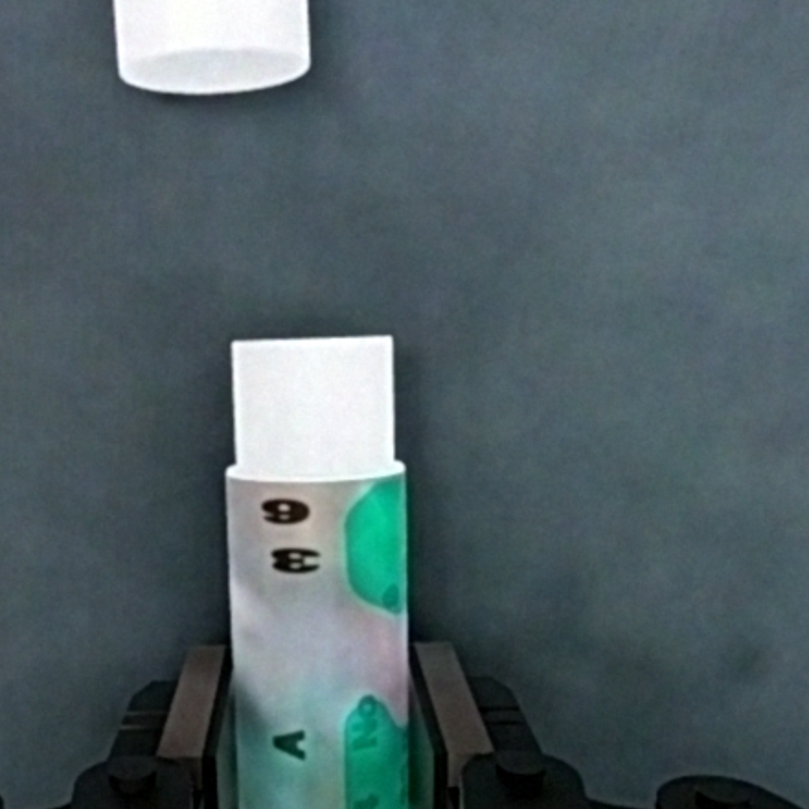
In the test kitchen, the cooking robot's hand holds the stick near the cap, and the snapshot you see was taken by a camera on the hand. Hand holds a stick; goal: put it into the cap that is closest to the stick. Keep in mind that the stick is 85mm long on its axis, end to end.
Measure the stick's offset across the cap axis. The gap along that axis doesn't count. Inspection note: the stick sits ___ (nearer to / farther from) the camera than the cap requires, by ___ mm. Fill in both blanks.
Nearer to, 2.3 mm
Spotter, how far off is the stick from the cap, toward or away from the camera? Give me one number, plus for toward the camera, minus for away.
+2.3 mm
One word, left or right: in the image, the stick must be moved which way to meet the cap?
left
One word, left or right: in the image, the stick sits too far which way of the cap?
right
